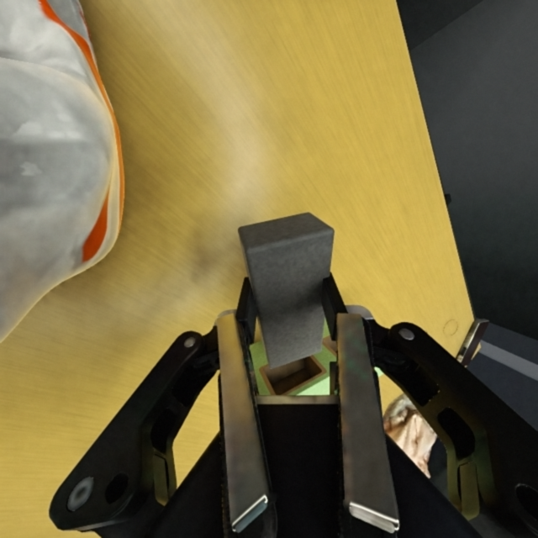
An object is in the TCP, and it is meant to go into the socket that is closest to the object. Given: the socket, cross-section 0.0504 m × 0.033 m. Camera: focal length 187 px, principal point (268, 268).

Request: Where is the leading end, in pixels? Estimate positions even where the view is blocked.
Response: (290, 345)
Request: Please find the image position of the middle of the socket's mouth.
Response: (292, 370)
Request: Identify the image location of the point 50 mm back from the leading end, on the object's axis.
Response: (287, 310)
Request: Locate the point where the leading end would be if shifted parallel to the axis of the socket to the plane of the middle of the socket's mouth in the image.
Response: (292, 367)
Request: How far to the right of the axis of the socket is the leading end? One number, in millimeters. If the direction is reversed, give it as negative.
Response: 0
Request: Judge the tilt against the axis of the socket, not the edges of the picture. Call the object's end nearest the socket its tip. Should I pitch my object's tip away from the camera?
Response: No.
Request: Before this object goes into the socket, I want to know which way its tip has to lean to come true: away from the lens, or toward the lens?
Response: Toward the lens
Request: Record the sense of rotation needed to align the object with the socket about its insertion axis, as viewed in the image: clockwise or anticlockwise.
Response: anticlockwise
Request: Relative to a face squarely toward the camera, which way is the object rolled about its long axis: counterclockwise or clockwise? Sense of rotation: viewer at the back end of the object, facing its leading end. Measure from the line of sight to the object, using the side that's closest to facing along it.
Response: counterclockwise
